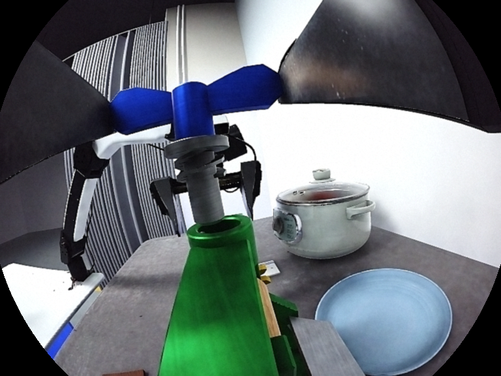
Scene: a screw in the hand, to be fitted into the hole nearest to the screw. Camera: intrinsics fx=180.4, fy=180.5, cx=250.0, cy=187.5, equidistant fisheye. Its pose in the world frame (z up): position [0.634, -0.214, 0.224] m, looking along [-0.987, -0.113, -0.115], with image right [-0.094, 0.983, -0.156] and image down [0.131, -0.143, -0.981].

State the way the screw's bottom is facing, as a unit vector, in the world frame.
[-0.02, 0.00, -1.00]
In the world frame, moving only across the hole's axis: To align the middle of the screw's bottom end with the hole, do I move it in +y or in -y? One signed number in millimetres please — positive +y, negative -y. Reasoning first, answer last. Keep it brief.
Move right ≈ 3.2 mm, along [-0.34, 0.94, 0.00]
Move away from the camera ≈ 10.1 mm, along [-0.94, -0.34, 0.00]
y: 3.2 × 0.94 + 10.1 × -0.34 = -0.4 mm
=> -0.4
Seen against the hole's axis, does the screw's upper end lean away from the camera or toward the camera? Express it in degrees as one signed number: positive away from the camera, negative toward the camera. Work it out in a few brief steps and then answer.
Bottom at [210, 221]
50 mm back along its center line: [190, 94]
If it were straight, that would be at [190, 95]
The difference has a component of 1.0 px toward the camera
At about 1.05 px/mm, that's 1.0 / 1.05 = 1.0 mm
Its upper end leans asin(1.0 / 50) = 1° that way, so its bottom points away from the camera
=> -1
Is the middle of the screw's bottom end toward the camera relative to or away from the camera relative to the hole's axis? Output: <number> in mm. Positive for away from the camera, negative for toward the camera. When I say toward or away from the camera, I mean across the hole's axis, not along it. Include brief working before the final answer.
Bottom at [210, 221], hole at [218, 224]
Gap along the axis ≈ 4.8 mm
Pushed straight in, it lands at [212, 233]
Its miss has a component of 7.2 px toward the camera
Scale that way ≈ 0.71 px/mm
Offset = 7.2 / 0.71 = 10.1 mm
=> -10.1
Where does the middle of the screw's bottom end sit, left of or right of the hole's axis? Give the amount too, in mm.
Left, 3.2 mm
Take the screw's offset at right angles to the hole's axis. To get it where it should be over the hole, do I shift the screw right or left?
right
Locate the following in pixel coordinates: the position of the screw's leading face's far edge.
[209, 217]
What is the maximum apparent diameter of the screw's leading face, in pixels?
31 px
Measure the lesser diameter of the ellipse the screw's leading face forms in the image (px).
9 px
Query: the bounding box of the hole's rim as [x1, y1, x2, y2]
[196, 217, 240, 232]
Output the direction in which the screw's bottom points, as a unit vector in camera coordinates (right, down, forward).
[0.15, 0.98, 0.13]
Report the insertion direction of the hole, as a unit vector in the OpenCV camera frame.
[0.16, 0.98, 0.11]
